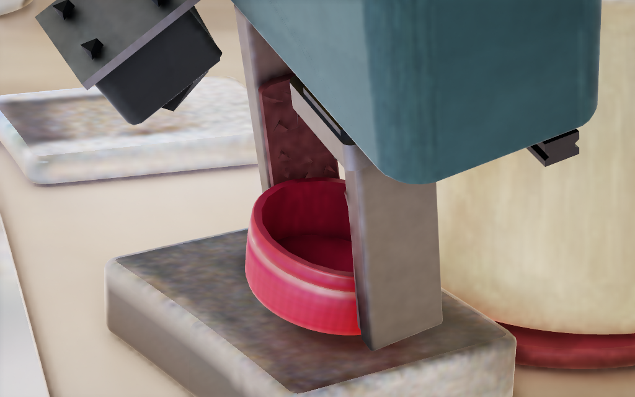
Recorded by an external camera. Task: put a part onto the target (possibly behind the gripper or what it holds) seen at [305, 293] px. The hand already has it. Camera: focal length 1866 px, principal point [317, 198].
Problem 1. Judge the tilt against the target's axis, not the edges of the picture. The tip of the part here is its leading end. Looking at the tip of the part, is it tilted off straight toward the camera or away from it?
Away
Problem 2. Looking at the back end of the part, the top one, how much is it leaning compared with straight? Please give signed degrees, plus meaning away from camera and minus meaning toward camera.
-10°
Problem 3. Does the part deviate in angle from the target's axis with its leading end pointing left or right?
left
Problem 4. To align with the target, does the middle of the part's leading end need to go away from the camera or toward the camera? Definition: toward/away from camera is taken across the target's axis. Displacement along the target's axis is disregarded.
away
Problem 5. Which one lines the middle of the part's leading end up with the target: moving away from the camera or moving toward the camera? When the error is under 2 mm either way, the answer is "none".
away
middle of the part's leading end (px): [328, 287]
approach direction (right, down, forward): [-0.03, 0.93, 0.36]
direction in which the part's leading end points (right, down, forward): [-0.18, 0.84, 0.52]
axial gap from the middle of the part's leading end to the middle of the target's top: 7 mm
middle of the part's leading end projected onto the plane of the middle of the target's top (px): [327, 315]
